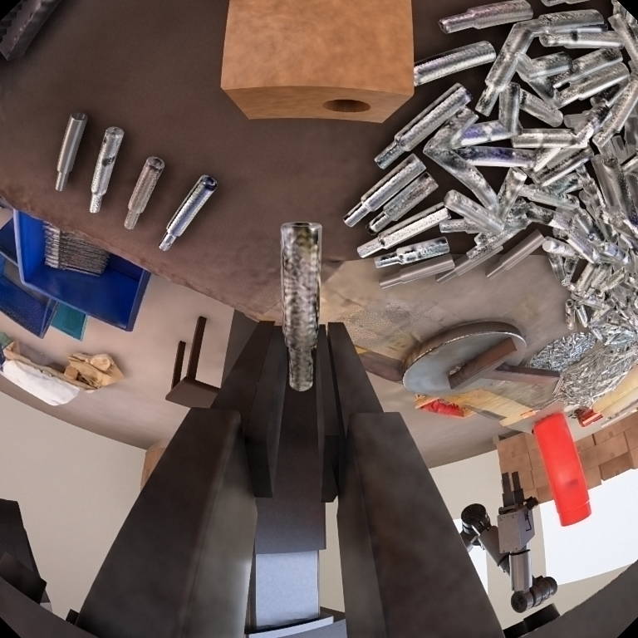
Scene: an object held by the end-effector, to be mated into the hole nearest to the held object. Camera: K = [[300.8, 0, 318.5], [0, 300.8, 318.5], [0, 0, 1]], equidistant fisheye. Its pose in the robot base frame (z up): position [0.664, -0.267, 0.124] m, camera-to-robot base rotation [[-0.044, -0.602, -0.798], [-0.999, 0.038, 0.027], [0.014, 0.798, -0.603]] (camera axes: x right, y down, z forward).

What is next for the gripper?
Move the object 9 mm right and 3 mm to the near side. Then slide it straight in.
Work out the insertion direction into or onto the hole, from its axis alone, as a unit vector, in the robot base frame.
[0.87, -0.07, -0.49]
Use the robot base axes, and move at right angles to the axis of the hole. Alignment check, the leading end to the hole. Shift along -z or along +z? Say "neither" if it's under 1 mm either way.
+z
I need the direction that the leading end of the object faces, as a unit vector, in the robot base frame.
[0.88, -0.07, -0.47]
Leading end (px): (301, 224)
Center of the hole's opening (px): (346, 106)
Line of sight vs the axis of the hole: 73°
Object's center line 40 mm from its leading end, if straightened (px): (300, 380)
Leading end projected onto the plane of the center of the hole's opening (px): (304, 108)
